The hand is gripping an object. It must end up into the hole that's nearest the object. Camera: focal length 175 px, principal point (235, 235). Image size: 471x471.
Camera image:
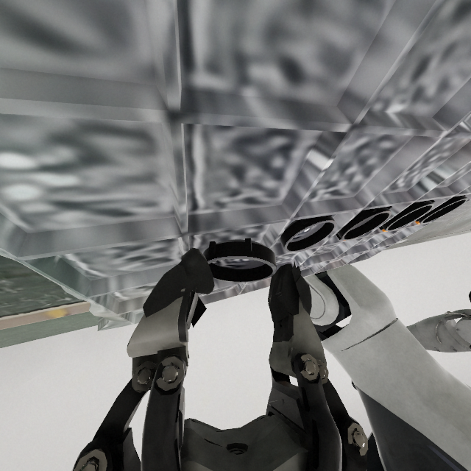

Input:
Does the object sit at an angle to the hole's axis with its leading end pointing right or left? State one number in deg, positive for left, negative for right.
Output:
-18.8
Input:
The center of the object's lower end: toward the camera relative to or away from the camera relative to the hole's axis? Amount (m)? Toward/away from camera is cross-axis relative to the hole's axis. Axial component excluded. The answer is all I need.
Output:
toward, 0.0107 m
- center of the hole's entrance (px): (234, 250)
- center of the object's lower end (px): (238, 254)
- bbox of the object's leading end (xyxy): [205, 238, 272, 266]
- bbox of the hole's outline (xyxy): [187, 221, 287, 274]
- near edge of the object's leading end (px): (233, 238)
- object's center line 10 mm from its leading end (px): (238, 269)
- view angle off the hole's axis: 64.4 deg
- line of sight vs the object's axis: 65.4 deg
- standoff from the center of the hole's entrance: 0.0092 m
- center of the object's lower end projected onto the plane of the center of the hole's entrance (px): (234, 243)
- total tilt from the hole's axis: 18.9 deg
